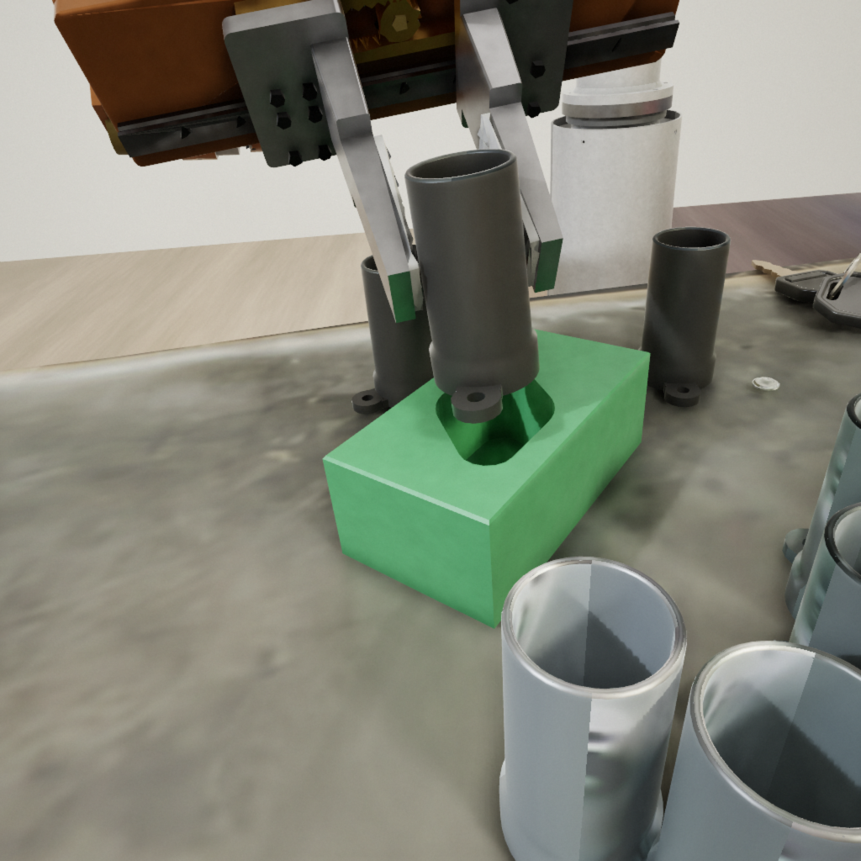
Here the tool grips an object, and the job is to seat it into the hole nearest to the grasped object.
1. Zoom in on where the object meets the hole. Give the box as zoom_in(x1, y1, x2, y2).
zoom_in(270, 40, 800, 570)
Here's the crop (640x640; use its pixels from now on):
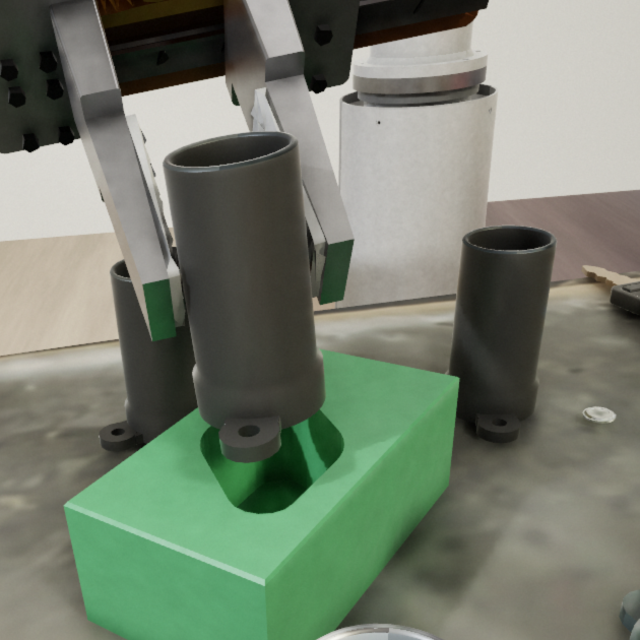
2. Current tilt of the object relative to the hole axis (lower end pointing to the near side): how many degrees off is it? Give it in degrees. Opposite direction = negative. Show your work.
If it were straight, the object would be seen about 62° from end-on
It's seen about 61° from end-on
Its rear end leans 62 - 61 = 1° to the near side, so its lower end points to the far side
Final answer: -1
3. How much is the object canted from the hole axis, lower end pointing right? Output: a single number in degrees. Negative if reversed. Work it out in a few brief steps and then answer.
Lower end at (261, 399)
30 mm back along its center line: (241, 242)
If it were straight, that would be at (254, 239)
The difference has a component of 13.0 px left
At about 6.05 px/mm, that's 13.0 / 6.05 = 2.1 mm
Its rear end leans asin(2.1 / 30) = 4° that way, so its lower end points right
Final answer: 4
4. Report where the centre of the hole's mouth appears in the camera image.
(271, 441)
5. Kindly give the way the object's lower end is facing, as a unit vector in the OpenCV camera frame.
[0.16, 0.82, 0.55]
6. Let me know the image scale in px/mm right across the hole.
5.2
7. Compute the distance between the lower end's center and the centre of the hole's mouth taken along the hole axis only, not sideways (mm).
9.7 mm
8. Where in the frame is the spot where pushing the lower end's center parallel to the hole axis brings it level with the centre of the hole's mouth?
(263, 443)
